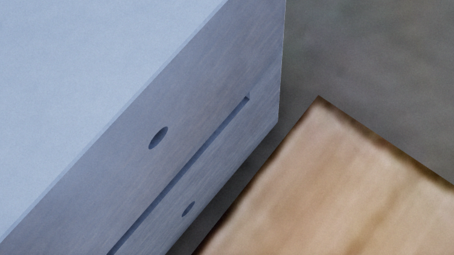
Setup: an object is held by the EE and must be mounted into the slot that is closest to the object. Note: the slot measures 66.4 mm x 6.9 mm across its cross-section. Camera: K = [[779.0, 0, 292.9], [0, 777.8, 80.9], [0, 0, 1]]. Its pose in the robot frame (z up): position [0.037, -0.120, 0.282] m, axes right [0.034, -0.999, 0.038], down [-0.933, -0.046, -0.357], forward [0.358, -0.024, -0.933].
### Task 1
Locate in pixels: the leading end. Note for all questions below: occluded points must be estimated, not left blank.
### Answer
(252, 180)
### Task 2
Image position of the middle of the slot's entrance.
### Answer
(175, 179)
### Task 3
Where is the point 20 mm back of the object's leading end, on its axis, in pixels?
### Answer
(304, 221)
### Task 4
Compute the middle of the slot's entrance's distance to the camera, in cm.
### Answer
22.8 cm
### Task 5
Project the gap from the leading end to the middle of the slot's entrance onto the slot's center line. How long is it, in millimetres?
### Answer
17.5 mm
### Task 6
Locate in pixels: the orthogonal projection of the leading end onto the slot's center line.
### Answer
(222, 217)
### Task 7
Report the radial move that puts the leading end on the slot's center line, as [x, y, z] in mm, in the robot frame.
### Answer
[-10.7, 7.9, -1.6]
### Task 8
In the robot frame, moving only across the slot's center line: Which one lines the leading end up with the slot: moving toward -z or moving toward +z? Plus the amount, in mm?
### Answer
1.6 mm -z
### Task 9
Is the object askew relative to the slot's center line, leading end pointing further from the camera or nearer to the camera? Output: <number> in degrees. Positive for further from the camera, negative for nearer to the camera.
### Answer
14
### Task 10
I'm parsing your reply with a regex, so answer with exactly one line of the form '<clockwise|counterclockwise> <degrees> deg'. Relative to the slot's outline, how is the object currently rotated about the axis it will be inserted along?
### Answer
counterclockwise 9 deg
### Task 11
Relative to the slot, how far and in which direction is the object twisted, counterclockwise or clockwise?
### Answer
It's twisted 9° counterclockwise.
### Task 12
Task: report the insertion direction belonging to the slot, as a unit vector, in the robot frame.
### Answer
[0.59, 0.80, 0.00]
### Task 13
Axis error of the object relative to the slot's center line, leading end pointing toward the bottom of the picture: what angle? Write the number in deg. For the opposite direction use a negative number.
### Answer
0
